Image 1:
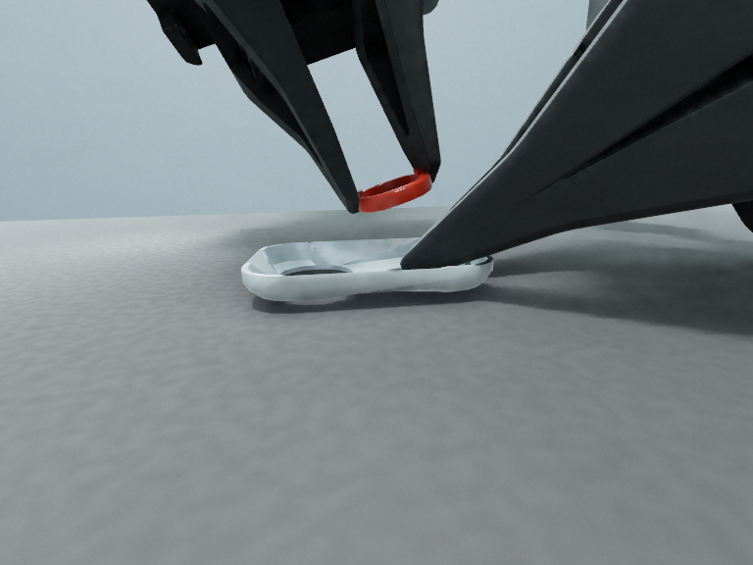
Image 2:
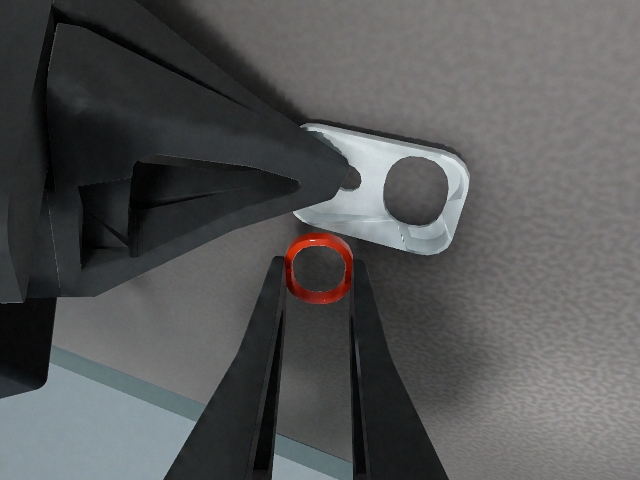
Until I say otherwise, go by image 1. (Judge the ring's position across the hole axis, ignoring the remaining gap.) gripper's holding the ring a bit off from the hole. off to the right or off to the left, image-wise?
to the right

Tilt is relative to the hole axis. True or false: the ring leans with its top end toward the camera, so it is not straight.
True

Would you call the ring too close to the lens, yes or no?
No

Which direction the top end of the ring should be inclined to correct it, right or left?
It should be inclined to the right.

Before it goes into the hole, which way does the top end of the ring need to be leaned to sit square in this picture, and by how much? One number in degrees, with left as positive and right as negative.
-18°
